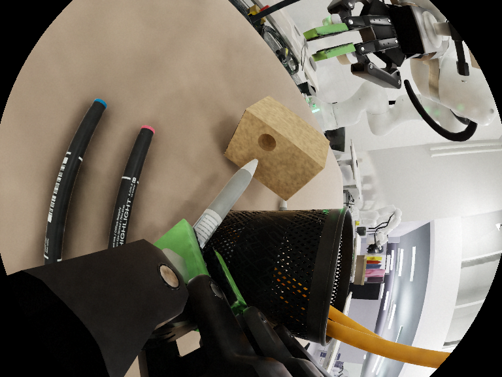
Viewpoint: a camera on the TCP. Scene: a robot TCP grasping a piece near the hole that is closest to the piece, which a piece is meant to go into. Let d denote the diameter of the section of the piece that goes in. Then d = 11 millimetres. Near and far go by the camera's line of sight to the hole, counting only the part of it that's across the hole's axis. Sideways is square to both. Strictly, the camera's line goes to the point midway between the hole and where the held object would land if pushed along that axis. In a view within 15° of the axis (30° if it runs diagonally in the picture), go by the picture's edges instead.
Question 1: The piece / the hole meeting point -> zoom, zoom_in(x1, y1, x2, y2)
zoom_in(190, 100, 290, 200)
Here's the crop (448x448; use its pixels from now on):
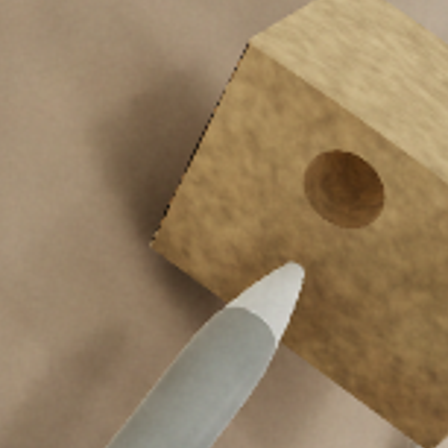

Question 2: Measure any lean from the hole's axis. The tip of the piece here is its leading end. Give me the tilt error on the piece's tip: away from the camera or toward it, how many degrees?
Toward the camera, 5°

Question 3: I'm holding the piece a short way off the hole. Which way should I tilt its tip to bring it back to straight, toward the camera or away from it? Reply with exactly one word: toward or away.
away

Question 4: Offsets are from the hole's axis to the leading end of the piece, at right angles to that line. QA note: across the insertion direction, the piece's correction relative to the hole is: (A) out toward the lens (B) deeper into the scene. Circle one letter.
A

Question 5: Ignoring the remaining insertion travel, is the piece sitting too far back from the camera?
Yes.
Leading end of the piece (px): [295, 270]
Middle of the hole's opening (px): [343, 190]
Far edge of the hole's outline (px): [321, 217]
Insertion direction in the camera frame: [0.43, -0.63, 0.65]
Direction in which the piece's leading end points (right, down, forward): [0.46, -0.67, 0.59]
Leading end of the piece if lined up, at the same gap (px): [307, 232]
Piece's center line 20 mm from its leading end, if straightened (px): [234, 346]
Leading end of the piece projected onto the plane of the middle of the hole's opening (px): [330, 226]
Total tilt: 5°
